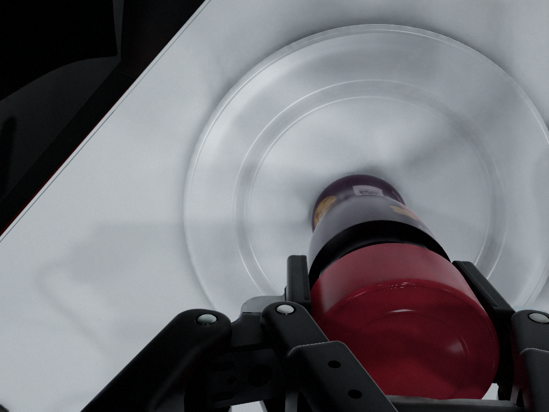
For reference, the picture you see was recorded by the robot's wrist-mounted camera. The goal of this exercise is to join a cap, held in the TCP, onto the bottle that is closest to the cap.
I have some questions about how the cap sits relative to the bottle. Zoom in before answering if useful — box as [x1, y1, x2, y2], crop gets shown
[270, 182, 500, 412]
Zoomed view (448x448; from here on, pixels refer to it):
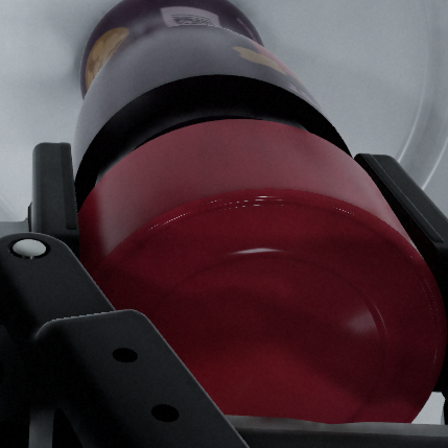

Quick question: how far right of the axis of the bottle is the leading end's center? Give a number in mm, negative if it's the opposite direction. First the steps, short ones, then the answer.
Leading end at (228, 264), bottle at (223, 241)
Gap along the axis ≈ 6.3 mm
Pushed straight on, it lands at (223, 246)
Its miss has a component of 1.9 px left
Scale that way ≈ 6.36 px/mm
Offset = 1.9 / 6.36 = 0.3 mm
So: -0.3

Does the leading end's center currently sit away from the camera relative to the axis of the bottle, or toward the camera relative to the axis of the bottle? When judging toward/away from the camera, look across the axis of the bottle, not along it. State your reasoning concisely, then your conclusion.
Leading end at (228, 264), bottle at (223, 241)
Gap along the axis ≈ 6.3 mm
Pushed straight on, it lands at (223, 246)
Its miss has a component of 4.9 px away from the camera
Scale that way ≈ 5.86 px/mm
Offset = 4.9 / 5.86 = 0.8 mm
So: Away

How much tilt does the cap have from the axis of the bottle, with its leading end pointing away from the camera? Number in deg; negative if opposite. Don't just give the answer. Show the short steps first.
Leading end at (228, 264)
20 mm back along its center line: (254, 350)
If it were straight, that would be at (248, 330)
The difference has a component of 21.1 px away from the camera
At about 6.85 px/mm, that's 21.1 / 6.85 = 3.1 mm
Its back end leans asin(3.1 / 20) = 9° that way, so its leading end points toward the camera
So: -9
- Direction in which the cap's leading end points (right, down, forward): [0.04, -0.37, 0.93]
